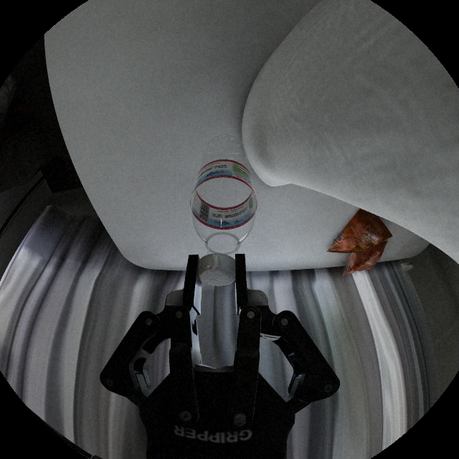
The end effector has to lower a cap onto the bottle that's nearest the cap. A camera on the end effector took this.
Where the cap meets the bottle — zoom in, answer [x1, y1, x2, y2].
[170, 200, 270, 300]
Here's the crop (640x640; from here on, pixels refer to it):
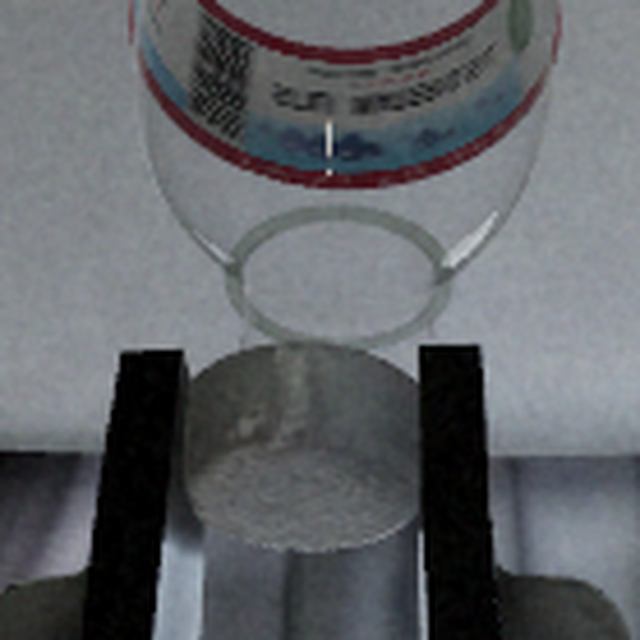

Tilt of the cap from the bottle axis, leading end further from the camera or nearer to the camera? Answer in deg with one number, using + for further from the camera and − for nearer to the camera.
-1

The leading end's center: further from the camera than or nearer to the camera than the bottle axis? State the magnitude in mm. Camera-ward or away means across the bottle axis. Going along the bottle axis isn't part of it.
Further, 3 mm

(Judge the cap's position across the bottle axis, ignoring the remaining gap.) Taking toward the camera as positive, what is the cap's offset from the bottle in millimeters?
-3 mm

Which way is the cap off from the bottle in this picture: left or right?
left

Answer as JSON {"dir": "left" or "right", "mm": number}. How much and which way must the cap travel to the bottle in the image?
{"dir": "right", "mm": 4}

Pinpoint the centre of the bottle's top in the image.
(337, 355)

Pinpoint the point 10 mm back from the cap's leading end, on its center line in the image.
(303, 487)

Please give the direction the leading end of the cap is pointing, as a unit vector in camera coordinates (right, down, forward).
[-0.02, -0.73, 0.68]

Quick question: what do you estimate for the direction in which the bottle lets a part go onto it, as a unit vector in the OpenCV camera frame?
[-0.01, -0.72, 0.69]

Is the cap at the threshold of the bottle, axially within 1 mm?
No

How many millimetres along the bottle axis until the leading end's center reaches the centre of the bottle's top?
6 mm

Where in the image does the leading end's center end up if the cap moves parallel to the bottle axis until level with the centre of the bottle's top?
(307, 368)

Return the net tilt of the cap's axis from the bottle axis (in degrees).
1°
